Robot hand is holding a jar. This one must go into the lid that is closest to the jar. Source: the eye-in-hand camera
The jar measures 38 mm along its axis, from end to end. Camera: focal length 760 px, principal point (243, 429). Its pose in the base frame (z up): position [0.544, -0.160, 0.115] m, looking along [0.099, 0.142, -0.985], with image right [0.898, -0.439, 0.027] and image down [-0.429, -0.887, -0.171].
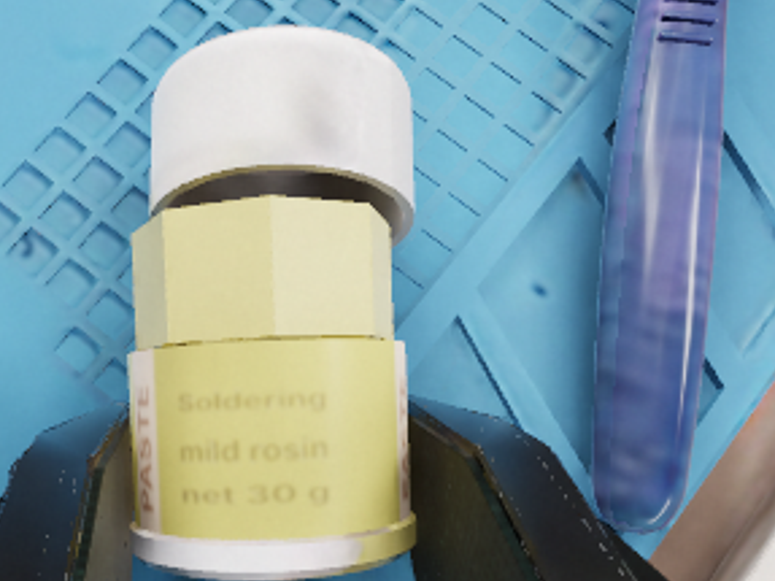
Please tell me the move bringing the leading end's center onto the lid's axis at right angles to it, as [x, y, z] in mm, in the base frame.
[2.9, -1.2, -9.6]
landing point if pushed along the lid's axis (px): (261, 194)
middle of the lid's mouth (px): (280, 228)
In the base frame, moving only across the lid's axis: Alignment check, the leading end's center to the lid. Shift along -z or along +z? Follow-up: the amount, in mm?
10 mm -z
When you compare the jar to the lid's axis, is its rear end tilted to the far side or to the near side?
far side
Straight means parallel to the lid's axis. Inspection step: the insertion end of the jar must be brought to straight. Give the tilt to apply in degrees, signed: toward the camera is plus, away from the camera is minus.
-11.1°
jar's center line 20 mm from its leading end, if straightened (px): (260, 395)
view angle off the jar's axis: 77.8 degrees
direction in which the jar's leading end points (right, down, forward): [-0.04, -1.00, -0.04]
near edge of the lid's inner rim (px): (282, 169)
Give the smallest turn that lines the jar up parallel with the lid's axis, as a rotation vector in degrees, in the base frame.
[-10, 5, -3]
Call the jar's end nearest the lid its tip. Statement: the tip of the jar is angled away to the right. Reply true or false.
false
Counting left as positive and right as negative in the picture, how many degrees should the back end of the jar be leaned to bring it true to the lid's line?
2.2°
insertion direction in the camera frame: [0.01, -0.99, 0.15]
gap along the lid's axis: 4 mm
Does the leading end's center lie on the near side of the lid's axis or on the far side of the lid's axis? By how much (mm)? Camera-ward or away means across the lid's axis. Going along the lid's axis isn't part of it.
10 mm to the near side
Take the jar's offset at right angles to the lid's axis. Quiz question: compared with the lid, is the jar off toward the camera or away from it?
Toward it
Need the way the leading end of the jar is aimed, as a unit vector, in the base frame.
[0.39, 0.90, 0.21]
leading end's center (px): (261, 229)
